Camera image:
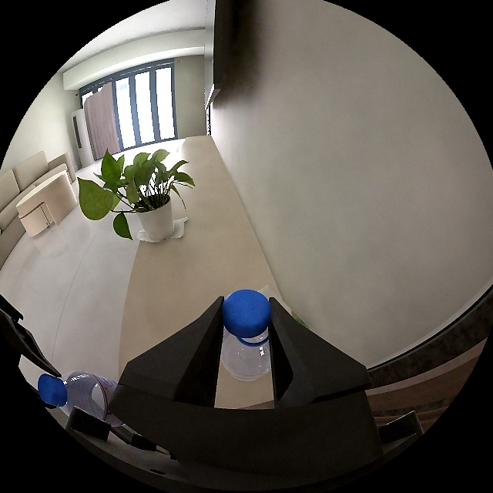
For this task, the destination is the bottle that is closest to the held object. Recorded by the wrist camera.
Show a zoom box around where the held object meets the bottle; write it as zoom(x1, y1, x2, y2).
zoom(200, 270, 300, 370)
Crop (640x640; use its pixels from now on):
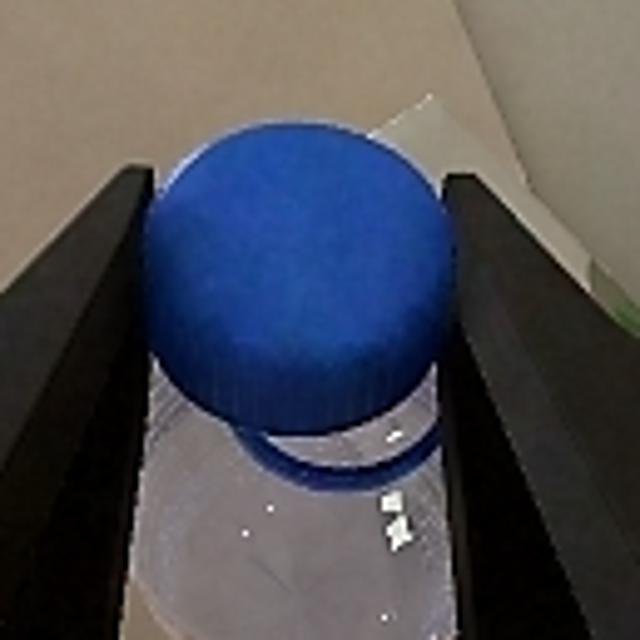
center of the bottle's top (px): [348, 333]
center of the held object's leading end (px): [295, 307]
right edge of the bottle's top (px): [463, 344]
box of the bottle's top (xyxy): [233, 235, 461, 439]
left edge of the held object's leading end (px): [147, 288]
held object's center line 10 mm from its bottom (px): [297, 250]
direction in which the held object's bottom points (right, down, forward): [-0.03, 0.83, 0.56]
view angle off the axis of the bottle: 23°
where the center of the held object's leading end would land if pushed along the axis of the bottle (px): [291, 362]
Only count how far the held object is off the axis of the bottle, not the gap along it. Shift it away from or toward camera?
Away
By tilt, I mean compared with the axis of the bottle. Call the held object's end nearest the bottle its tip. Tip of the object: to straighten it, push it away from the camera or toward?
Away
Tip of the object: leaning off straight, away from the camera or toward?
Toward
